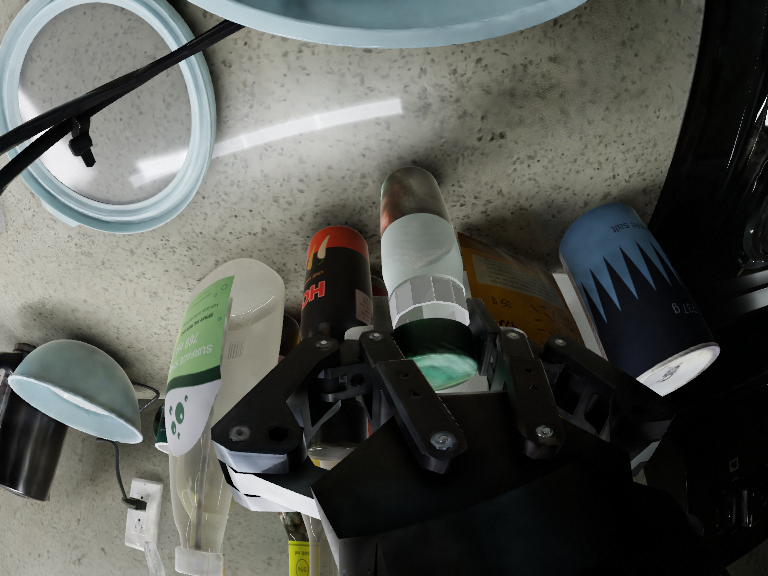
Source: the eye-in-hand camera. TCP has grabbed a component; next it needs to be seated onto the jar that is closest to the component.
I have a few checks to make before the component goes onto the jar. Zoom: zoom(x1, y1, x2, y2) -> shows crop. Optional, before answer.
zoom(360, 280, 520, 440)
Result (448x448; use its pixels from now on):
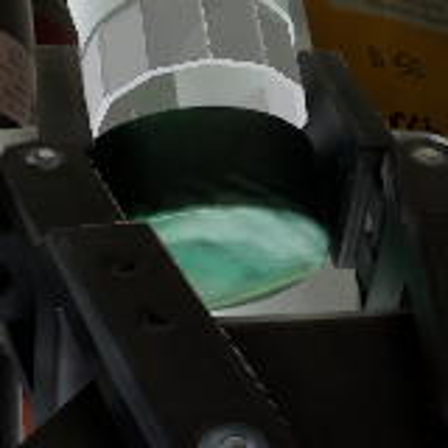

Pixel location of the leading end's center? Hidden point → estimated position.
[193, 173]

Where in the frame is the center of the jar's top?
[199, 125]

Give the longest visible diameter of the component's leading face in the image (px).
248 px

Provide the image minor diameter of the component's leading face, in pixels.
125 px

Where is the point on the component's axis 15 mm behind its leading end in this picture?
[201, 254]

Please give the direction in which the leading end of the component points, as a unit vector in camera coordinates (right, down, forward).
[-0.03, -0.78, 0.62]

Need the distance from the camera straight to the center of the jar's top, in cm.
16.3 cm

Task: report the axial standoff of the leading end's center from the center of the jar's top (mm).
5 mm

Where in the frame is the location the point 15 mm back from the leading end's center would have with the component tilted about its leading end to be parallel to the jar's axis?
[204, 253]

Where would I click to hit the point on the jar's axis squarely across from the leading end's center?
[203, 151]

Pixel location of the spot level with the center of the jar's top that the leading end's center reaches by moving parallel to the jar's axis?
[189, 148]

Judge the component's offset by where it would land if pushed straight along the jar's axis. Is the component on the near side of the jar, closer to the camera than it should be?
No

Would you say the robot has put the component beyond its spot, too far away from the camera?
Yes
